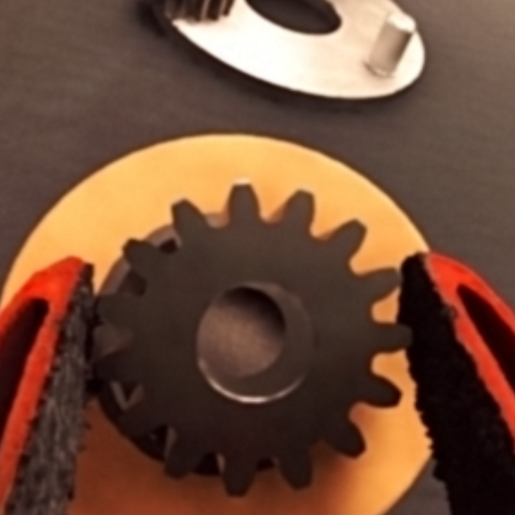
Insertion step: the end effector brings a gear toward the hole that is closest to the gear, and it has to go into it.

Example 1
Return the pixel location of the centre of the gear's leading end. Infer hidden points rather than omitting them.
(240, 331)

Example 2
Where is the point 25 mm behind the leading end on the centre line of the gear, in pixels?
(256, 341)

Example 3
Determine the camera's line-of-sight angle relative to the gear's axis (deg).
6 degrees

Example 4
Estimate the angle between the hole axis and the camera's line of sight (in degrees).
14 degrees

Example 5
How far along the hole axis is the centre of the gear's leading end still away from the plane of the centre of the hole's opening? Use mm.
Hard to tell from nearly end-on: probably 0 to 13 mm. A look from the side would help.

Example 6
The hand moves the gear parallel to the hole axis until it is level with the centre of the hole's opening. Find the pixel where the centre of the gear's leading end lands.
(239, 342)

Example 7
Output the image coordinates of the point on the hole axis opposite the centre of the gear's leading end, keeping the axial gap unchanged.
(222, 325)

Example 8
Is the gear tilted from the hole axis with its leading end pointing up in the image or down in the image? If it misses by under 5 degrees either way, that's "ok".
Up

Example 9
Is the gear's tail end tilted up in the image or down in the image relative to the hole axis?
Down

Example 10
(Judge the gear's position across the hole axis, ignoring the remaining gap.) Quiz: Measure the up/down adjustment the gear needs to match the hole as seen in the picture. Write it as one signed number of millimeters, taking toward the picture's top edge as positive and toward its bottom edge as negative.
+1 mm

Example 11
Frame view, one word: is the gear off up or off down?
down

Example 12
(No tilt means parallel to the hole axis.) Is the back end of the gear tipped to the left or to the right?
right

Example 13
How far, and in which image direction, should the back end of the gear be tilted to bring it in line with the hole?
4° to the left
